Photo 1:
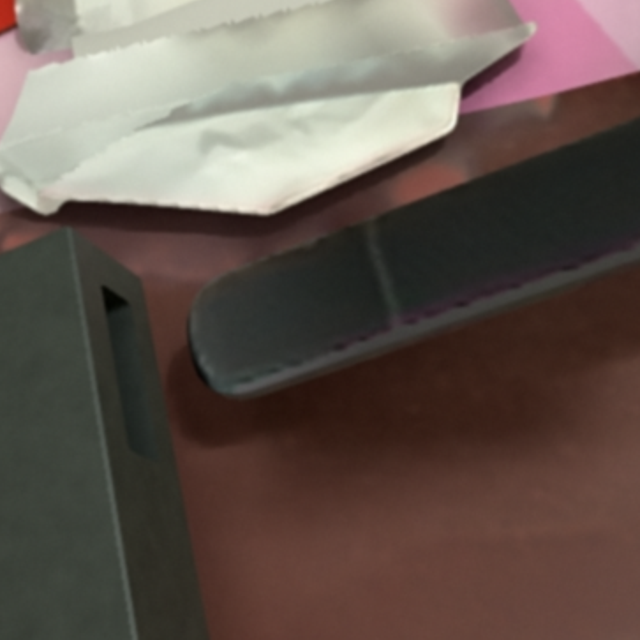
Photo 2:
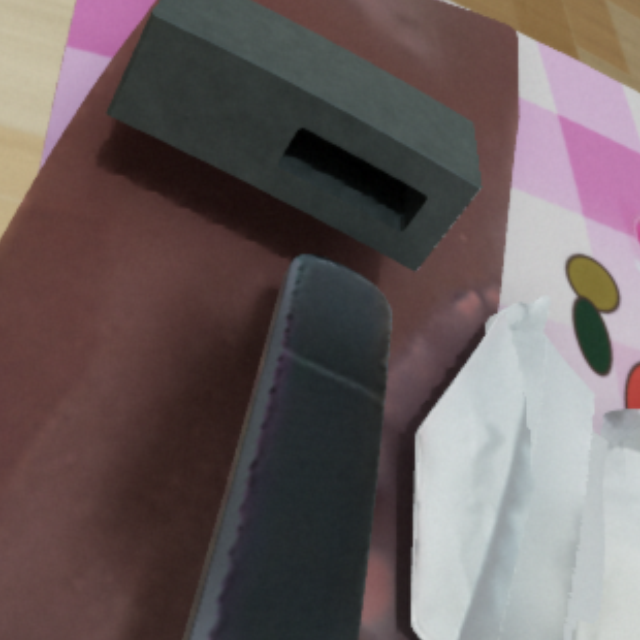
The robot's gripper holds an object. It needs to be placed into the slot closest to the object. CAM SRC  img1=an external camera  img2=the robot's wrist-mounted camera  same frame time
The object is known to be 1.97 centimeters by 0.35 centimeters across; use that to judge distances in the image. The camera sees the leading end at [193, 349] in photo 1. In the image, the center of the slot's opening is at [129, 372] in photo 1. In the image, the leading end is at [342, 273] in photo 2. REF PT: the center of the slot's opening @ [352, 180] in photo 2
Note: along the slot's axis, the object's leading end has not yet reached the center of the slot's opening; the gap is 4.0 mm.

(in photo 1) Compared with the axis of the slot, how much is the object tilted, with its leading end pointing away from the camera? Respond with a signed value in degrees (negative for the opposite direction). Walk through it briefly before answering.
If it were straight, the object would be seen about 71° from end-on
It's seen about 66° from end-on
Its tail end leans 71 - 66 = 5° nearer to the camera, so its leading end points further from the camera
Answer: +5
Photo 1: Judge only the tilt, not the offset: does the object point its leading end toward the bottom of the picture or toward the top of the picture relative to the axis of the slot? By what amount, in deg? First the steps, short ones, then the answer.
Leading end at [193, 349]
50 mm back along its center line: [506, 237]
If it were straight, that would be at [506, 230]
The difference has a component of 7.0 px toward the bottom of the picture
At about 7.16 px/mm, that's 7.0 / 7.16 = 1.0 mm
Its tail end leans asin(1.0 / 50) = 1° that way, so its leading end points toward the top of the picture
Answer: 1° up
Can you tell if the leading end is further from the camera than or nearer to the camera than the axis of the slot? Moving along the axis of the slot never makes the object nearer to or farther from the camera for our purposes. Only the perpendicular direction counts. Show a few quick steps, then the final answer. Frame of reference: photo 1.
Photo 1: leading end at [193, 349], slot at [129, 372]
Photo 2: leading end at [342, 273], slot at [352, 180]
Let g be the gap along the axis, d the offset away from photo 1's camera, and s the offset downward in photo 1
s ≈ 0.2 mm
In photo 1 it looks 10.1 mm out along the axis: 0.92 g + 0.39 d = 10.1
In photo 2 it looks 16.4 mm out along the axis: 0.48 g + 0.88 d + 0.01 s = 16.4
Solving: g = 4.0 mm, d = 16.4 mm
Answer: further
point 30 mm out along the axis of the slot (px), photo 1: [327, 297]
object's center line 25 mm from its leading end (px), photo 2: [329, 354]
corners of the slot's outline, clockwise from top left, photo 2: [300, 126], [429, 197], [402, 233], [276, 165]
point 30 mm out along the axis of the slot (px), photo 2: [341, 281]
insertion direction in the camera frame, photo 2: [0.22, -0.70, 0.68]
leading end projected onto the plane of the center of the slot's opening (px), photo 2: [344, 260]
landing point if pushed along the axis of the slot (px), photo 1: [170, 358]
